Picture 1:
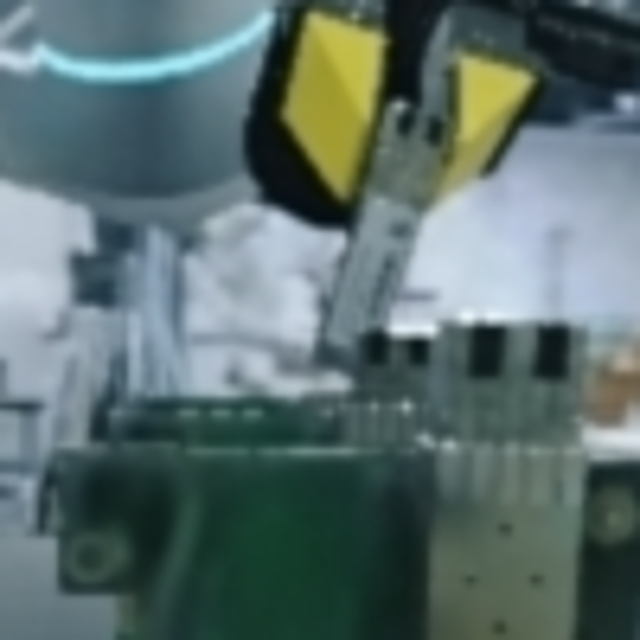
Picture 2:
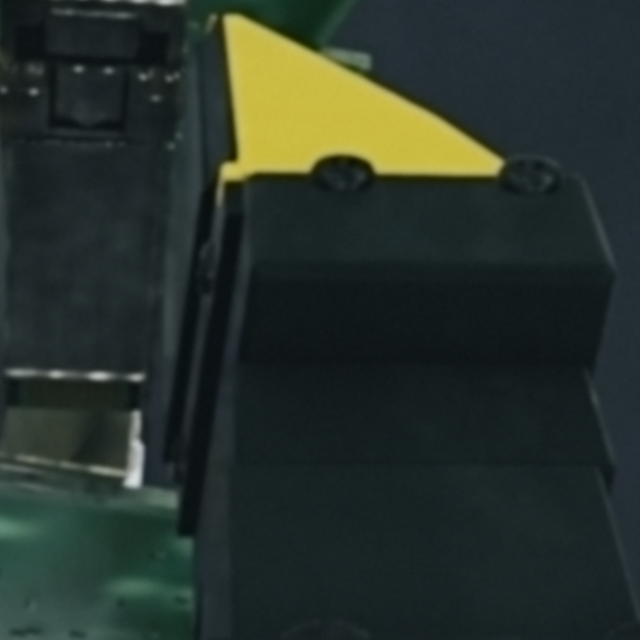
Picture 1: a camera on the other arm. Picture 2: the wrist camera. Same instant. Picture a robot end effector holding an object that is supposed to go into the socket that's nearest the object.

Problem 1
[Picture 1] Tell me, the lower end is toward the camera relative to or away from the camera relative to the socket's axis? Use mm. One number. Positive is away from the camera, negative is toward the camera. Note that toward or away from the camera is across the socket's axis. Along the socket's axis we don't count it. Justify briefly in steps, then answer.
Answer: Picture 1: lower end at x=337, y=370, socket at x=339, y=390
Picture 2: lower end at x=73, y=409, socket at x=57, y=411
Let g be the gap along the axis, d the offset away from picture 1's camera, and s the offset to the right in picture 1
s ≈ -0.5 mm
In picture 1 it looks 4.5 mm out along the axis: 1.0 g + 0.03 d = 4.5
In picture 2 it looks 0.9 mm out along the axis: 0.44 g - 0.83 d - 0.34 s = 0.9
Solving: g = 4.5 mm, d = 1.5 mm
So: 1.5
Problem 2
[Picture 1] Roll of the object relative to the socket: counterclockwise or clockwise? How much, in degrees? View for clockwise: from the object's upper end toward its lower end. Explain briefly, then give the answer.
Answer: Across its lower end, its midline runs from x=307, y=361 to x=367, y=378
Matched to the socket, that would run from x=307, y=361 to x=367, y=378
So it's rolled about 0°
So: 0°
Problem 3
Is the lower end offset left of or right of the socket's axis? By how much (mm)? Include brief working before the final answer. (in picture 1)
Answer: Lower end at x=337, y=370, socket at x=339, y=390
Gap along the axis ≈ 4.4 mm
Pushed straight in, it lands at x=336, y=390
Its miss has a component of 2.5 px left
Scale that way ≈ 4.57 px/mm
Offset = 2.5 / 4.57 = 0.5 mm
So: Left, 0.5 mm
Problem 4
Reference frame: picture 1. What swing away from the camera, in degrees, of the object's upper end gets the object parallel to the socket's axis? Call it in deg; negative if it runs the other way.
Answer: 13
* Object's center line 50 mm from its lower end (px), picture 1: x=411, y=143
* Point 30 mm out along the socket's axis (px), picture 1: x=344, y=251
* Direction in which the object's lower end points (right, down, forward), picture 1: [-0.27, 0.90, 0.35]
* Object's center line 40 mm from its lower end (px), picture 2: x=89, y=99
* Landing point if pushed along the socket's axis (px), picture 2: x=60, y=427
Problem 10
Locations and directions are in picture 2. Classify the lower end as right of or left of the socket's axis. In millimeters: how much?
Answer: Right, 0.4 mm
